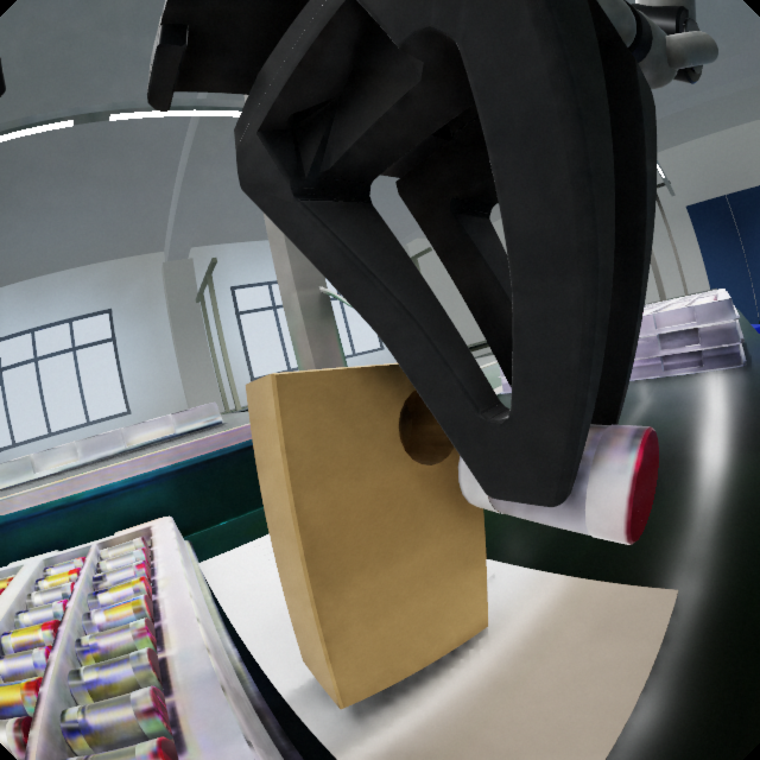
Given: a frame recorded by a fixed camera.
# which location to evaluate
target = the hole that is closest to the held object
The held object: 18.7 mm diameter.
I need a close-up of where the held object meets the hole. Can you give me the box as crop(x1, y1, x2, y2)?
crop(390, 290, 760, 660)
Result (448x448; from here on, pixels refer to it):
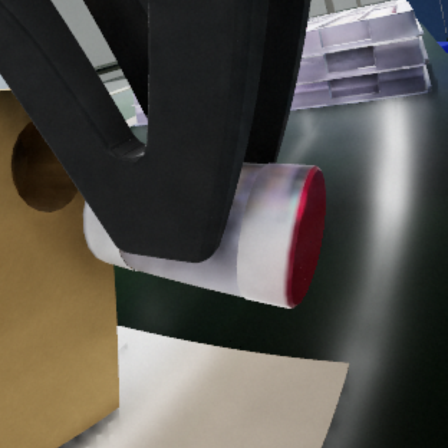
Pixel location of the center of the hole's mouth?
(50,164)
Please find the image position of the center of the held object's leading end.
(117,208)
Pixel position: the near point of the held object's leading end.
(81,209)
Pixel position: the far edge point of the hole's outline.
(84,167)
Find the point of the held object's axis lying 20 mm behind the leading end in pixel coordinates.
(222,225)
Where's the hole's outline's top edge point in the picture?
(53,116)
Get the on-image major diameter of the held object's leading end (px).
108
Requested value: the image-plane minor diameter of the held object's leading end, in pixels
64
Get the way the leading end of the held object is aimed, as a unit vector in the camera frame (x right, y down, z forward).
[-0.57, 0.01, 0.82]
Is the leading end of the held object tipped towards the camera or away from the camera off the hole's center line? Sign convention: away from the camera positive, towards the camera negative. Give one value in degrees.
-3
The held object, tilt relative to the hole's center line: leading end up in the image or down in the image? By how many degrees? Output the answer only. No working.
4 degrees up
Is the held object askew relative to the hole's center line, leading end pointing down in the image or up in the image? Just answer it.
up
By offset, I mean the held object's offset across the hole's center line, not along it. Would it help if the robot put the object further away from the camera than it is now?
No
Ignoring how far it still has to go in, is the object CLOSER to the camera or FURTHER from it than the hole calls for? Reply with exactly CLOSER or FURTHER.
FURTHER
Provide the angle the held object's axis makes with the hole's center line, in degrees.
5
